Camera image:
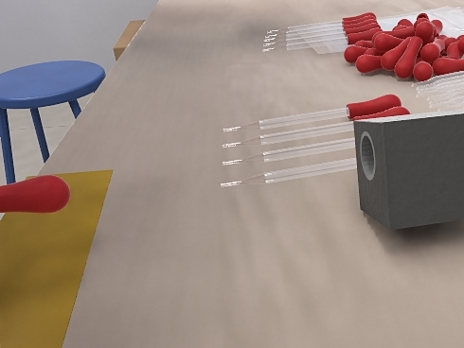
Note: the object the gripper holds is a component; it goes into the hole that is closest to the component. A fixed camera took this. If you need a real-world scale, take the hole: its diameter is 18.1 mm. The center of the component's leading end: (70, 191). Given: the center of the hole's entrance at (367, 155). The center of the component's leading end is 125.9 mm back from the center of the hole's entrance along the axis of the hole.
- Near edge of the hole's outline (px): (373, 155)
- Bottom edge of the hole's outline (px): (369, 176)
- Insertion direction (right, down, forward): [0.98, -0.13, 0.15]
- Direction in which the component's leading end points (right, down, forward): [0.92, -0.13, 0.37]
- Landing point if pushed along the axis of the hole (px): (367, 156)
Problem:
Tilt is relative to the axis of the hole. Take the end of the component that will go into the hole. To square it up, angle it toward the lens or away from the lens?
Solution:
Toward the lens
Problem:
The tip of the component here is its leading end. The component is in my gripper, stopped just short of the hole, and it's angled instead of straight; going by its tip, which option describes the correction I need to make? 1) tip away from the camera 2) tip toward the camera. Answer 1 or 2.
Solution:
2
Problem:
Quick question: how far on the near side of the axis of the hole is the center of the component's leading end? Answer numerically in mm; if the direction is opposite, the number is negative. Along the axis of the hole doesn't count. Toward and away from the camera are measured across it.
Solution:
-0.5
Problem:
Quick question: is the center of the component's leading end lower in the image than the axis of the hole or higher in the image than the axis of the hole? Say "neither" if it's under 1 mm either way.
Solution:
neither
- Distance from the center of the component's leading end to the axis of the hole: 0.5 mm
